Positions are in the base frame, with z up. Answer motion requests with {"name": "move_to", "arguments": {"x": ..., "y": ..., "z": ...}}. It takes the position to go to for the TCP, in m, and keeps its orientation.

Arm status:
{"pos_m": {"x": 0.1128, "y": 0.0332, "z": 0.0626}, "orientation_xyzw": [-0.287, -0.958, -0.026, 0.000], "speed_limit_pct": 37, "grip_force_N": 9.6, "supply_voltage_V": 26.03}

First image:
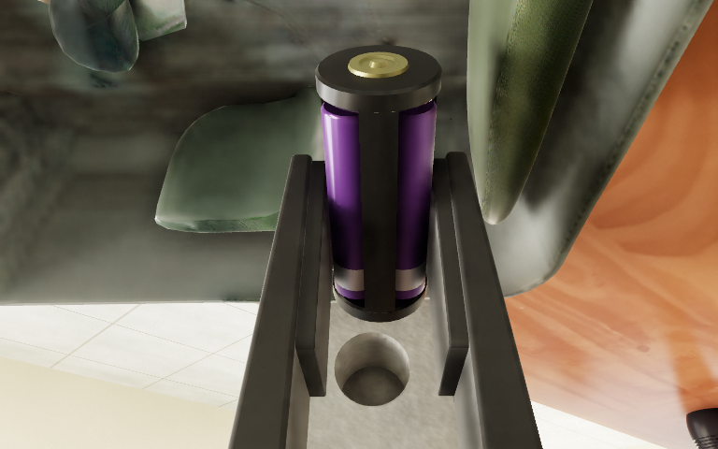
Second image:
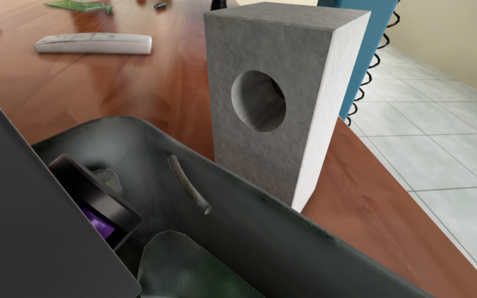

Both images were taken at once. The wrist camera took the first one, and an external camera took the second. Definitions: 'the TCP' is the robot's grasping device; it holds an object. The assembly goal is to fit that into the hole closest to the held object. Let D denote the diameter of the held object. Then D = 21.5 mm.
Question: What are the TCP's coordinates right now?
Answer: {"x": 0.1128, "y": 0.0332, "z": 0.0626}
